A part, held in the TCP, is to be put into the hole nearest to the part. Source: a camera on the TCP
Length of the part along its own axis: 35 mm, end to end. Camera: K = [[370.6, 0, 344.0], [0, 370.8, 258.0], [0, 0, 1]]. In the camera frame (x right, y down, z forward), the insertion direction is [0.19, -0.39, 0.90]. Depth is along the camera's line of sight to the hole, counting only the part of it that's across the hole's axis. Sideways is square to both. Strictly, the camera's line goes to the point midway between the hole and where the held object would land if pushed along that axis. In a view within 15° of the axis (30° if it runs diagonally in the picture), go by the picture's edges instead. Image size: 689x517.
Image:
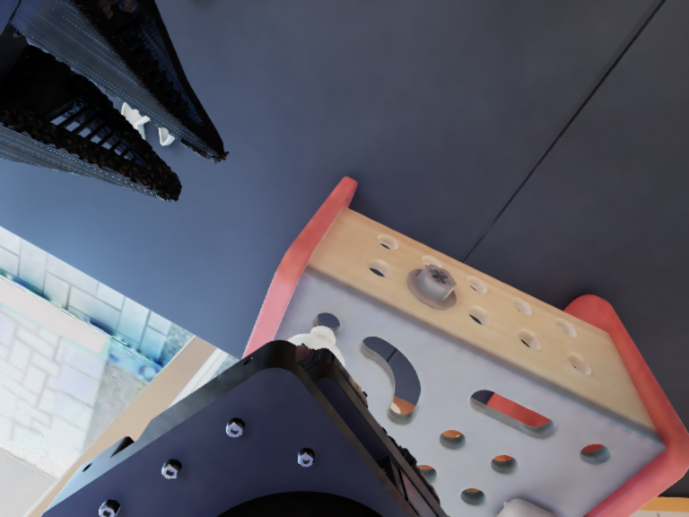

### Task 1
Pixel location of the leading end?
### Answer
[323, 334]

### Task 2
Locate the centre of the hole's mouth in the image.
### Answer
[326, 324]

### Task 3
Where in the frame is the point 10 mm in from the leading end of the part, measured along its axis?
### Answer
[318, 345]

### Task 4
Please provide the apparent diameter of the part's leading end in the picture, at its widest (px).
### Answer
24

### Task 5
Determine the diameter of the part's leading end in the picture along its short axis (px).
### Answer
19

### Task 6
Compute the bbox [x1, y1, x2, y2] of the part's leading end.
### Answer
[311, 324, 334, 344]

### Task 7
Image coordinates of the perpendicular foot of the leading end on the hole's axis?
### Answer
[325, 328]

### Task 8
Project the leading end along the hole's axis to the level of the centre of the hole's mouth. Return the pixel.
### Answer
[324, 331]

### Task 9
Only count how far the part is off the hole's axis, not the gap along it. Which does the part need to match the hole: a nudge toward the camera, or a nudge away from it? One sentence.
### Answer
It needs a nudge toward the camera.
